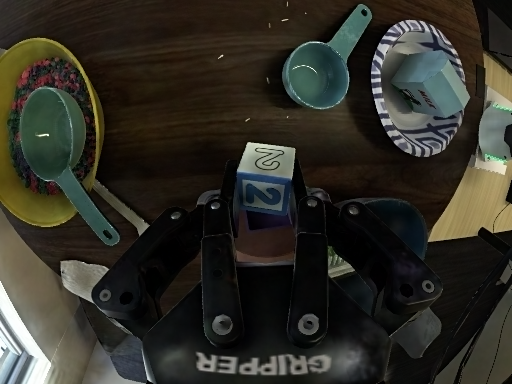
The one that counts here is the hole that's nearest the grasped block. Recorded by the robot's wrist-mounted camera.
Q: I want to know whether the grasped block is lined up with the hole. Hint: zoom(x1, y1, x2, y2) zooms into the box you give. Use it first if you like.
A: zoom(220, 140, 340, 260)
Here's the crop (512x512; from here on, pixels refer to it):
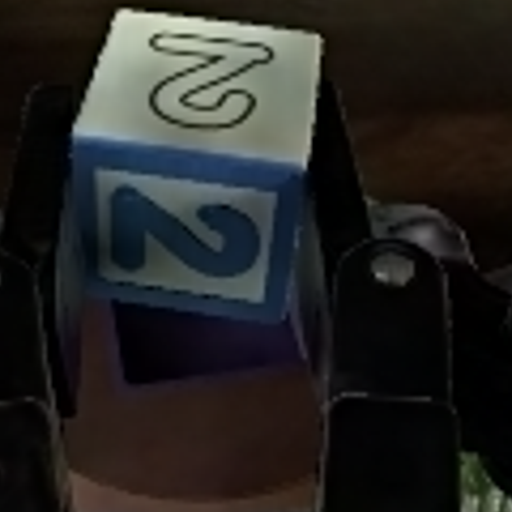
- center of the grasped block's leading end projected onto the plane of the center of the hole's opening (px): [199, 323]
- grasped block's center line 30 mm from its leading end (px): [204, 80]
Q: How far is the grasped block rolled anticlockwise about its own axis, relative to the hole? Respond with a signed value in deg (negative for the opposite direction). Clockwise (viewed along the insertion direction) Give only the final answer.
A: -19
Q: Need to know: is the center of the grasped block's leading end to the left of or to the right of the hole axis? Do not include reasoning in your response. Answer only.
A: left
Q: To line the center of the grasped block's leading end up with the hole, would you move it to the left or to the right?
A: right
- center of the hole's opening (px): [205, 298]
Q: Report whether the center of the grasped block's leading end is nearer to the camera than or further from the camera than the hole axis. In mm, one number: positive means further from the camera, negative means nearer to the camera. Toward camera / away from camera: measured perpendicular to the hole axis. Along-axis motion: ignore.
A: -5.6
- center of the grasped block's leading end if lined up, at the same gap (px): [202, 212]
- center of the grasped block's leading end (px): [195, 237]
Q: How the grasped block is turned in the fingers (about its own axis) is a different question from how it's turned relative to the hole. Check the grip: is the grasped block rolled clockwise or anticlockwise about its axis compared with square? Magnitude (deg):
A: clockwise, 10 deg
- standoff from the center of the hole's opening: 20.0 mm
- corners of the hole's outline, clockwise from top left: [101, 245], [274, 219], [321, 356], [126, 388]
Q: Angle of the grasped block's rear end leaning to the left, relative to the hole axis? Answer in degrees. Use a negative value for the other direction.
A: -4
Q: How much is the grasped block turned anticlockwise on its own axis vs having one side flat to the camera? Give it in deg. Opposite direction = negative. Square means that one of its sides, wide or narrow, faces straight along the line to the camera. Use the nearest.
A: -6
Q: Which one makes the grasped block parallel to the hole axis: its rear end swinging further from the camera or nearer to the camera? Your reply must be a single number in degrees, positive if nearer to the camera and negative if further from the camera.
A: -1
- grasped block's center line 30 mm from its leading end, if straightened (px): [188, 77]
